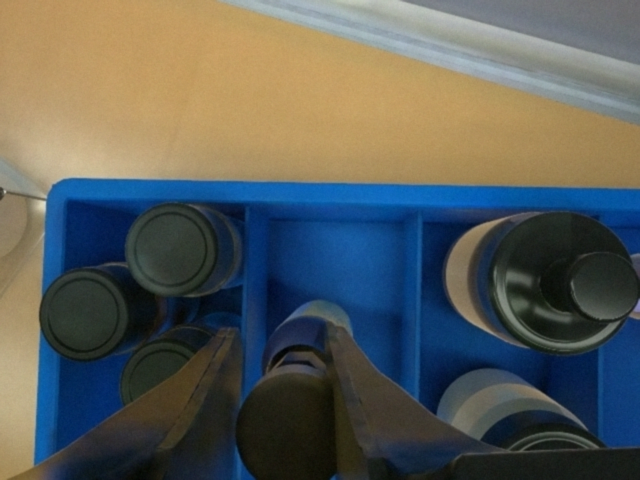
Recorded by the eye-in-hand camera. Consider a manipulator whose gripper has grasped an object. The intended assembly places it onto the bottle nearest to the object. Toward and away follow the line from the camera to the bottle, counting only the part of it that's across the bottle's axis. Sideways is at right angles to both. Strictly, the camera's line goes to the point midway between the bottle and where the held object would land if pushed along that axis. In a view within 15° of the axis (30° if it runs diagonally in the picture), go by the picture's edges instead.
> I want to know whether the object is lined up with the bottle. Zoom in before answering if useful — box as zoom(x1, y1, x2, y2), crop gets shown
zoom(150, 290, 340, 480)
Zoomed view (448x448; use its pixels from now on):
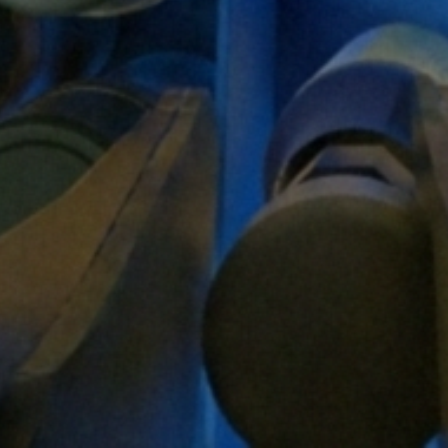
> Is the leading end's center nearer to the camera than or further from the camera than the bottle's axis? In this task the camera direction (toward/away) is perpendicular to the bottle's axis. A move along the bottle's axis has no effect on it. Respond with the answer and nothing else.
nearer
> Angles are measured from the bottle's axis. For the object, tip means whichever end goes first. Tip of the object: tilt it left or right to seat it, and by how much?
Right by 3°
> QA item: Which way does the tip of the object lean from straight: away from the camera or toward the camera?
The tip leans 7° away from the camera.
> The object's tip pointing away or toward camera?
away
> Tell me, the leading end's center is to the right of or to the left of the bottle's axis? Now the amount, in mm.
right, 2.2 mm
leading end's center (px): (342, 297)
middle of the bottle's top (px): (344, 240)
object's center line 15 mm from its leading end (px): (339, 328)
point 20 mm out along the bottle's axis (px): (327, 283)
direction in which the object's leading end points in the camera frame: [-0.03, 0.13, 0.99]
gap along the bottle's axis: 27.0 mm
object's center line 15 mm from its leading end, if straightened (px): (327, 342)
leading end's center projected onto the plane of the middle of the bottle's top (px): (363, 236)
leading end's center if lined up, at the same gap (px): (319, 301)
